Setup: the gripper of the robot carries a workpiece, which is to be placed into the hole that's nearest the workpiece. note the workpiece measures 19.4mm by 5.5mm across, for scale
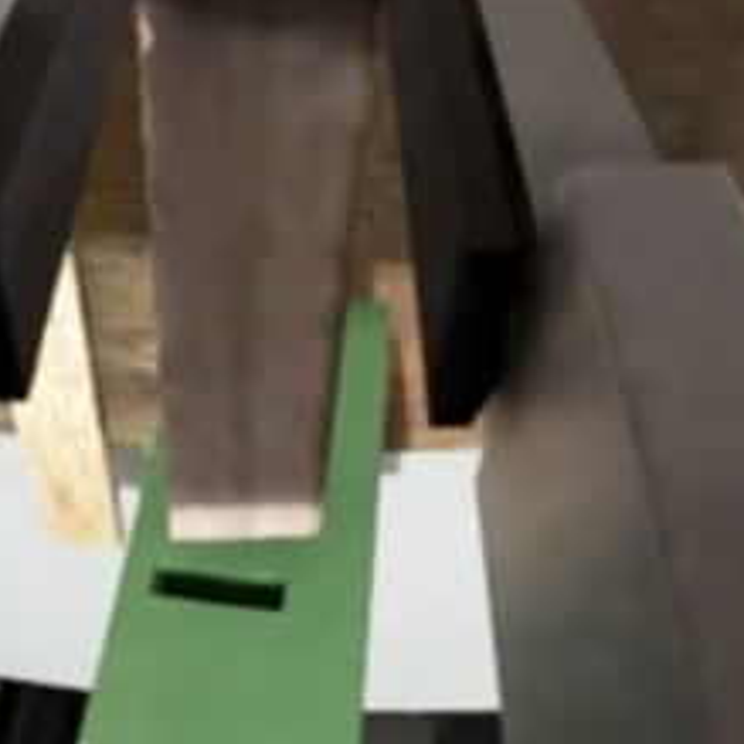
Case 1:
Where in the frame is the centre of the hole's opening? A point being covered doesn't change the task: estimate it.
x=218, y=586

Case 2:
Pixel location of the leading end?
x=245, y=521

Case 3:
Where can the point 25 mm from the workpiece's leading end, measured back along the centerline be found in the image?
x=247, y=414

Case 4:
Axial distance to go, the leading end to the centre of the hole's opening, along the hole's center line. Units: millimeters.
24.4 mm

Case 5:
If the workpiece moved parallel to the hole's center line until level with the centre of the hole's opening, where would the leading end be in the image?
x=245, y=598

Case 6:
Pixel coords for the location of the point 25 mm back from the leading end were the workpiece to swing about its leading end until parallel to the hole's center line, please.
x=244, y=416

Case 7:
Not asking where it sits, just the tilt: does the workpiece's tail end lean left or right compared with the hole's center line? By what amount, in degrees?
right, 1°

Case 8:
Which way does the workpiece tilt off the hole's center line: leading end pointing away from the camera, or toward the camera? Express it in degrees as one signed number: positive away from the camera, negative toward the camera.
-1

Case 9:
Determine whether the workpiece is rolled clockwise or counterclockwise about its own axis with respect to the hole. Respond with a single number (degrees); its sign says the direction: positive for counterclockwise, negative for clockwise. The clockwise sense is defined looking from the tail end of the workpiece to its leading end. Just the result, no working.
11

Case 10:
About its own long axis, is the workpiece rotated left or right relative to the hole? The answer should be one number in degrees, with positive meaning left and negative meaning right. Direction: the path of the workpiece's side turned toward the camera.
-11

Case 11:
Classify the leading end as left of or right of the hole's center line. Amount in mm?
right, 4.0 mm

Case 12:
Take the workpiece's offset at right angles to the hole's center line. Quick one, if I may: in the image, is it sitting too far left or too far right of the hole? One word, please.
right

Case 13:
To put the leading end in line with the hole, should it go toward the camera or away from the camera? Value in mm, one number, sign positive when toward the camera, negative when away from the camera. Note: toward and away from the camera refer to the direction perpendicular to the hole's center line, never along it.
-2.2

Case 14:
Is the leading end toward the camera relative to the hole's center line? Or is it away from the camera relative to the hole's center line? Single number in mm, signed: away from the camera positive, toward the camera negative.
-2.2
